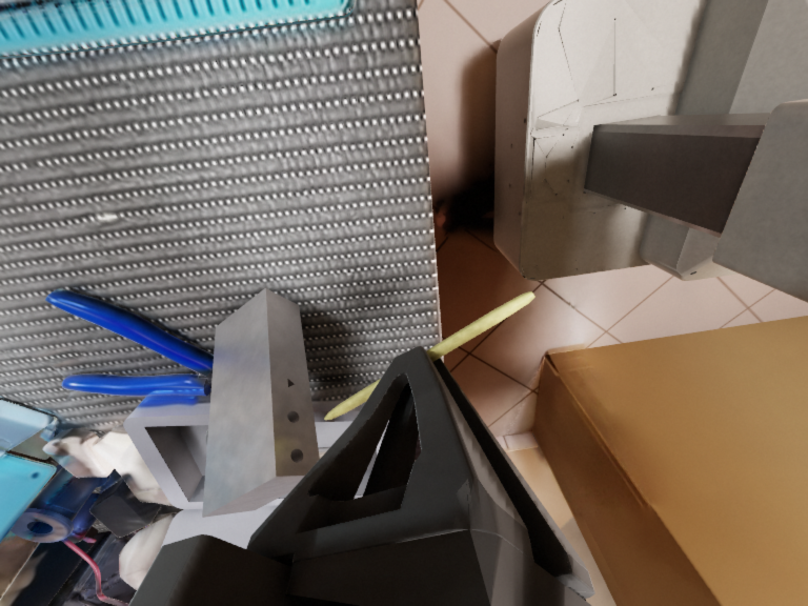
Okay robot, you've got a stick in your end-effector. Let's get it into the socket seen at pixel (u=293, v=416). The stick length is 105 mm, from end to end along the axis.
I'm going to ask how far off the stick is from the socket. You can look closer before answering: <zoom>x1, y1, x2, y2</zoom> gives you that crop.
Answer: <zoom>270, 370, 380, 480</zoom>
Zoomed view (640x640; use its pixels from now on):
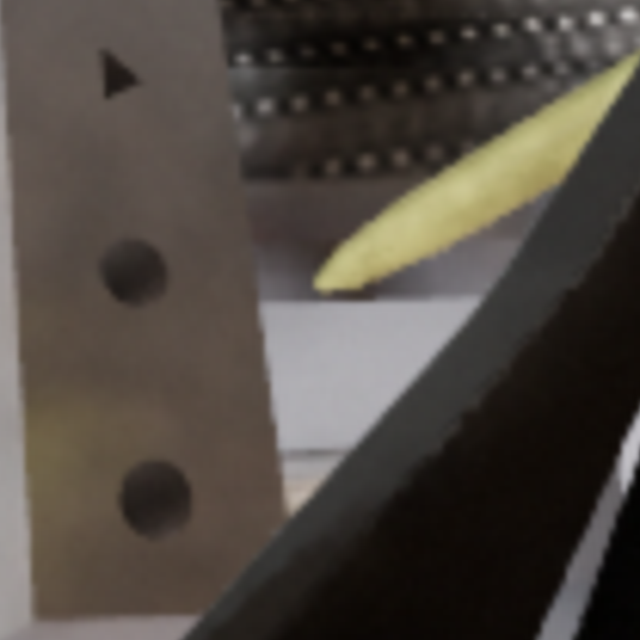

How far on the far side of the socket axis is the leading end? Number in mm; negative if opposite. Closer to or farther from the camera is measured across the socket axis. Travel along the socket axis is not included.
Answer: 2.6

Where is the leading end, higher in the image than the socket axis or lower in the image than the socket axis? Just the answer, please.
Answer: Lower

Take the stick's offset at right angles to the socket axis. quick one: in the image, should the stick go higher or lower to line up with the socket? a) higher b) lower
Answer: a

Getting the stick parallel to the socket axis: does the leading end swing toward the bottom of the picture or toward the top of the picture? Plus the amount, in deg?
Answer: Up, 1 degree

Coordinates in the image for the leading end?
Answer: [321, 284]

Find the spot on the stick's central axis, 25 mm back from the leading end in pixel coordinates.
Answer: [567, 135]

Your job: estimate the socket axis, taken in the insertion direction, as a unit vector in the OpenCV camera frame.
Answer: [-0.81, 0.53, 0.26]

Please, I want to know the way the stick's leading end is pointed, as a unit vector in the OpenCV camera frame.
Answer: [-0.80, 0.54, 0.25]

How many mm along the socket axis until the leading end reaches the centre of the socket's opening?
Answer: 12.9 mm

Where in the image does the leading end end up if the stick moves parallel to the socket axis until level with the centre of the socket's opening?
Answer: [202, 353]

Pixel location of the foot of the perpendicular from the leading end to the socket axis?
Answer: [253, 200]
